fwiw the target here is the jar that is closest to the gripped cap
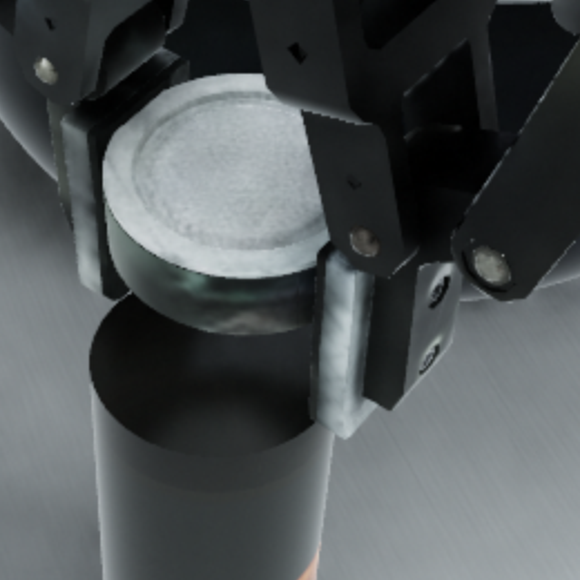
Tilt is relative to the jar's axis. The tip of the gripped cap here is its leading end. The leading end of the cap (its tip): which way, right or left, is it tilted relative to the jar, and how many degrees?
Right, 2°
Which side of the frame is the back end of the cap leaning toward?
Left
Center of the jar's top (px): (217, 357)
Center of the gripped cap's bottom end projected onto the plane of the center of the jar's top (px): (240, 347)
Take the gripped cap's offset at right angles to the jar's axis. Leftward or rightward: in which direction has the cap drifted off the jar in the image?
Rightward
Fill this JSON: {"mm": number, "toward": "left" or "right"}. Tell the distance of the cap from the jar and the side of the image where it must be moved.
{"mm": 4, "toward": "left"}
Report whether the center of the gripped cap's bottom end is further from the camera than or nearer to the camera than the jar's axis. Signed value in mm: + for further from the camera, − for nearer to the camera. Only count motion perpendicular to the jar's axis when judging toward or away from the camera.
2
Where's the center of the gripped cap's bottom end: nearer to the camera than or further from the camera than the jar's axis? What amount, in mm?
2 mm further
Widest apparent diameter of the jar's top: 252 px
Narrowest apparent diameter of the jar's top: 186 px
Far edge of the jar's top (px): (221, 268)
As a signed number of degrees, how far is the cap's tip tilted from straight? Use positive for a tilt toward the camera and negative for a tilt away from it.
-3°
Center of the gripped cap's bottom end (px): (246, 230)
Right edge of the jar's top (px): (343, 362)
